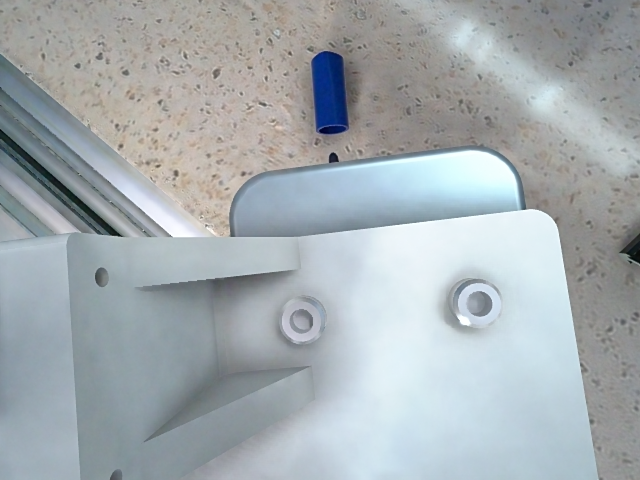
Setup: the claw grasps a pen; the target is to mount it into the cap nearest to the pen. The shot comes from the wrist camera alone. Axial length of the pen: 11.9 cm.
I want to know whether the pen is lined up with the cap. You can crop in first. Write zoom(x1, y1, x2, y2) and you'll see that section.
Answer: zoom(280, 90, 380, 190)
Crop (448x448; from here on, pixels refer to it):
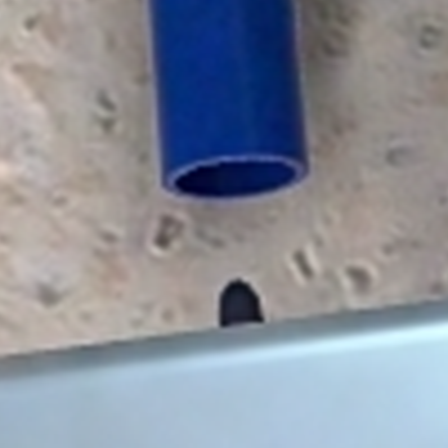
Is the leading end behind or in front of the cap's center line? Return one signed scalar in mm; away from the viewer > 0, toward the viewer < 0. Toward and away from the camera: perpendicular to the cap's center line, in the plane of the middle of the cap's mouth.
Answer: -8.2
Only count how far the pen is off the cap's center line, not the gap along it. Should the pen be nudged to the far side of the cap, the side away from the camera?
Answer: Yes
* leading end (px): [236, 279]
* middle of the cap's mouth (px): [235, 179]
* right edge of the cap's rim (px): [296, 173]
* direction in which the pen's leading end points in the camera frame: [-0.09, -0.99, 0.04]
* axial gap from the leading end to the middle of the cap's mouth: 12.3 mm
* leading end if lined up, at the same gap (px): [244, 297]
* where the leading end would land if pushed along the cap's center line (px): [227, 154]
